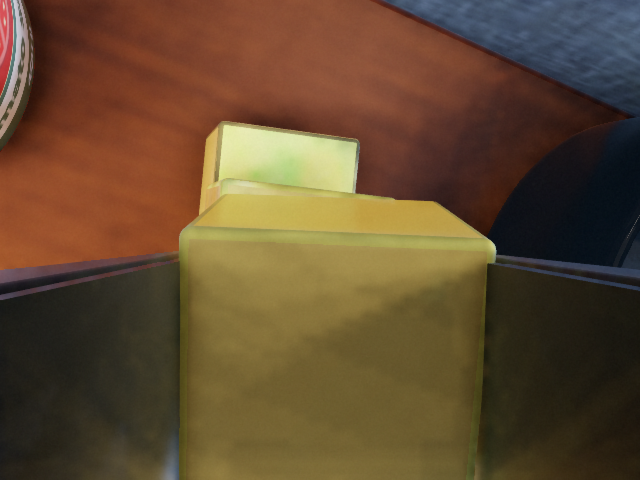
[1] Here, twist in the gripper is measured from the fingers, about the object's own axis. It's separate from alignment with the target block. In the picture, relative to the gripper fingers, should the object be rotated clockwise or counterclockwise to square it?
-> It should be rotated counterclockwise.
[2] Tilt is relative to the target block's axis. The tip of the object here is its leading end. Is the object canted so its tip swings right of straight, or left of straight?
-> Right
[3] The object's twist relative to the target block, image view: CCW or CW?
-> CCW
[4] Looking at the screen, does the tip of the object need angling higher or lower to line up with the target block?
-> Lower
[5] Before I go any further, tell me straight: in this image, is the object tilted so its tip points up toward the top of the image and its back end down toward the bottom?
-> Yes
